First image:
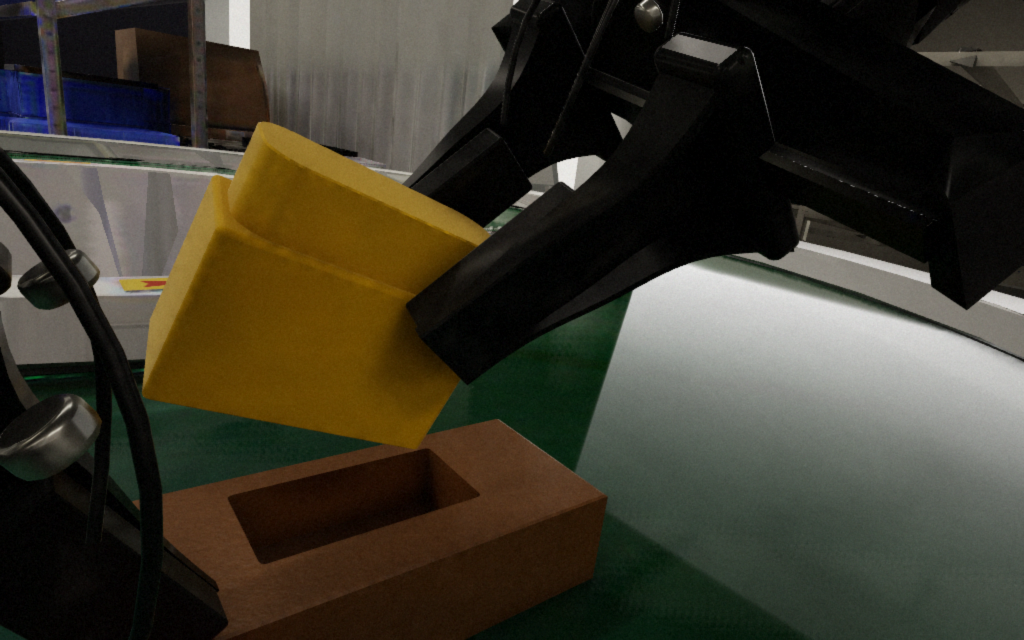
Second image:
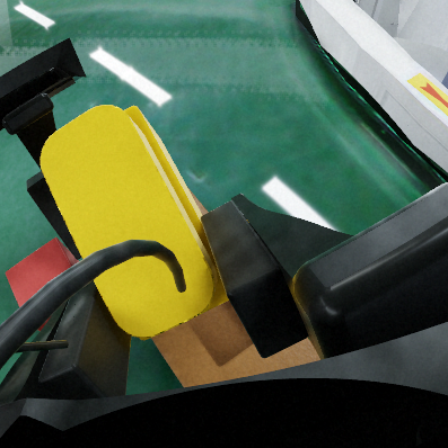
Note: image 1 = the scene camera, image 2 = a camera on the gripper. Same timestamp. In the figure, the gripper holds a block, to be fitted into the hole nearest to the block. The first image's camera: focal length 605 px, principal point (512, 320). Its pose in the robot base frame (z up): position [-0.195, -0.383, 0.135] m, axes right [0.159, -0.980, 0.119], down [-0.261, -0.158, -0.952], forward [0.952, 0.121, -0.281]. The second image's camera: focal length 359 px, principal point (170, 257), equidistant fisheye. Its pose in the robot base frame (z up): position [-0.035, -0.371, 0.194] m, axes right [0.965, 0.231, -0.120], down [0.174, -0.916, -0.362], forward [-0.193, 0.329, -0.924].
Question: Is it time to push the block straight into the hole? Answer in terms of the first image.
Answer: Not yet. Tilt the block's top 23 deg left and 8 deg farther from the camera, pivoting on its leading end. Turn it 9 deg counterclockwise, as seen from its top. Shift the block 19 mm right and 13 mm farther from the camera. Then guide it straight in.
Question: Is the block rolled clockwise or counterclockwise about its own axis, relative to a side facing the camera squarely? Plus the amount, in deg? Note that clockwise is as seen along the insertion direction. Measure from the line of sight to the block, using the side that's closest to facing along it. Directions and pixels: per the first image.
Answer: 22 deg counterclockwise
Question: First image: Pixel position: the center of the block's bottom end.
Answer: (290, 387)
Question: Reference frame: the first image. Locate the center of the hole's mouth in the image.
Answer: (359, 496)
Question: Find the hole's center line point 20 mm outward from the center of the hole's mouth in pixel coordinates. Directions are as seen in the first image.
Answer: (363, 434)
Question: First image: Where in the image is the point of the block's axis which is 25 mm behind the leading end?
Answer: (335, 302)
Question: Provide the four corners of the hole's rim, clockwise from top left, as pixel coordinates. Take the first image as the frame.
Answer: (226, 496), (428, 447), (482, 495), (260, 565)
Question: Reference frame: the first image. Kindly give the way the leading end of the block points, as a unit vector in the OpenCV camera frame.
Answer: [-0.51, 0.82, 0.27]
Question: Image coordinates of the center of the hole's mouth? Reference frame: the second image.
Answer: (207, 291)
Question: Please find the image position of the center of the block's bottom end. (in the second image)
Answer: (162, 225)
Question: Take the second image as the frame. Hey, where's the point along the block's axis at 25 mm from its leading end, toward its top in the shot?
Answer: (147, 222)
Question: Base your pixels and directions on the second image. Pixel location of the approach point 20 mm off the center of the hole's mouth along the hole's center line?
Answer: (206, 278)
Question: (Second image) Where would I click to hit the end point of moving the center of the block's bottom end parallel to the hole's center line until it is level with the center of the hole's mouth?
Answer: (173, 261)
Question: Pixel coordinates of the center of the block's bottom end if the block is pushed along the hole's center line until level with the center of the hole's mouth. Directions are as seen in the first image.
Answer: (287, 527)
